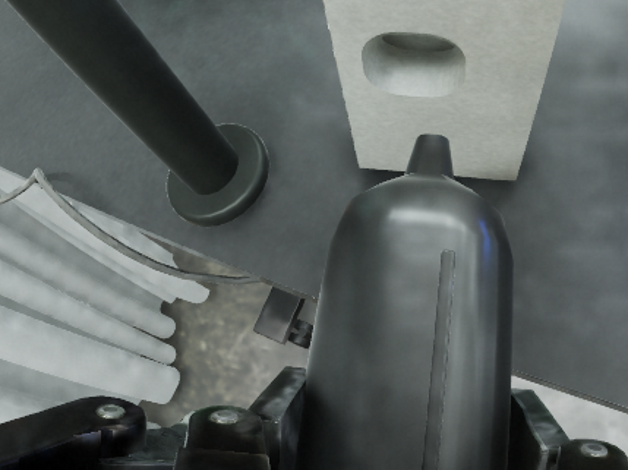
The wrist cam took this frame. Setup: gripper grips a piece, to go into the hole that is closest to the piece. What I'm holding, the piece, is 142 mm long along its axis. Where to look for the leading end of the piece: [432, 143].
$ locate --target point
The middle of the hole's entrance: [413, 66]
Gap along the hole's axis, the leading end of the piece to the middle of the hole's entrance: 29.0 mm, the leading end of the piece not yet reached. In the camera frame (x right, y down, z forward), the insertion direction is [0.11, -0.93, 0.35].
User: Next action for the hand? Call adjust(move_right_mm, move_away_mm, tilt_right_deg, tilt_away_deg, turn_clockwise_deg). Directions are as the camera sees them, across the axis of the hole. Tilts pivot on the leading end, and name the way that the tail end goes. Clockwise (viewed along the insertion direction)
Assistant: adjust(-8.4, 2.6, -1, 3, 0)
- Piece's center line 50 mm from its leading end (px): [416, 315]
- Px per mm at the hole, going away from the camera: 2.0
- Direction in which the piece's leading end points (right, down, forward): [0.09, -0.91, 0.39]
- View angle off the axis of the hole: 50.3°
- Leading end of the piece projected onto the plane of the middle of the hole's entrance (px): [441, 64]
